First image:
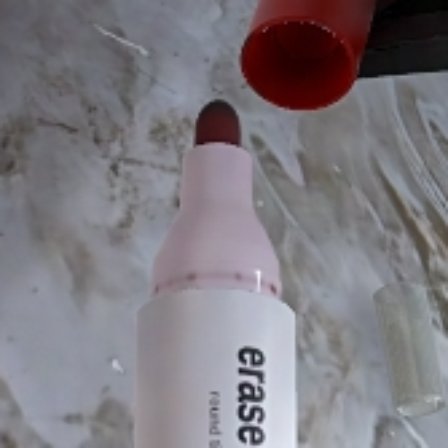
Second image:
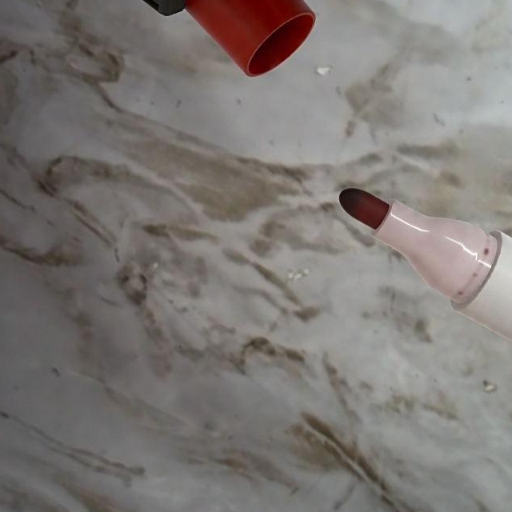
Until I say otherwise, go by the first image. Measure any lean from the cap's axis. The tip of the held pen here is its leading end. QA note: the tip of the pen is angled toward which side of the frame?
Left

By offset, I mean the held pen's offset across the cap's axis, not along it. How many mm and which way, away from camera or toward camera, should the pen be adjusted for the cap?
7 mm away from the camera.

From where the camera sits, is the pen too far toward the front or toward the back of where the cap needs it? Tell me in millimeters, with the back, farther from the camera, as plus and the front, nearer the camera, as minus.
-7 mm

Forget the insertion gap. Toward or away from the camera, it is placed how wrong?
Too much toward the camera

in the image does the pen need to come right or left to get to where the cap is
right

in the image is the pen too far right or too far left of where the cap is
too far left

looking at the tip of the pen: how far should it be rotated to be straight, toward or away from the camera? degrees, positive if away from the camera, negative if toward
+22°
